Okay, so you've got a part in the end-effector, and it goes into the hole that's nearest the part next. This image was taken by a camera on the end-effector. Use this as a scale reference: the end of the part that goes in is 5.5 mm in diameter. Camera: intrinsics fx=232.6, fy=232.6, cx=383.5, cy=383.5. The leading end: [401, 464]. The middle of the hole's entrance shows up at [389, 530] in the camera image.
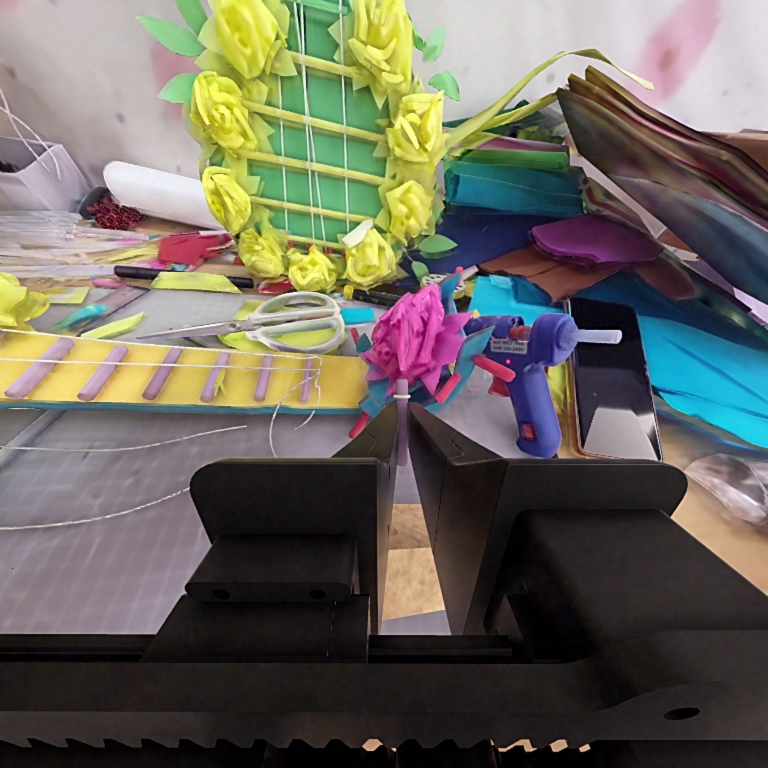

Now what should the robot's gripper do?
Swing the part's back end 10 degrees right and 5 degrees farther from the camera, pivoting on its leading end. Shift the part 6 mm closer to the camera. Then slide it straight in.
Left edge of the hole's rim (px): [381, 528]
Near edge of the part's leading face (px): [401, 466]
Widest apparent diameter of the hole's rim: 16 px
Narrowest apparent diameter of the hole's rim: 9 px
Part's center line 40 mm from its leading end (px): [402, 379]
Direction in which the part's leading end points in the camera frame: [0.00, 1.00, 0.02]
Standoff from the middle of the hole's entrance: 27 mm
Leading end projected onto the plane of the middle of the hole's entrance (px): [390, 522]
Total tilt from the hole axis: 11 degrees
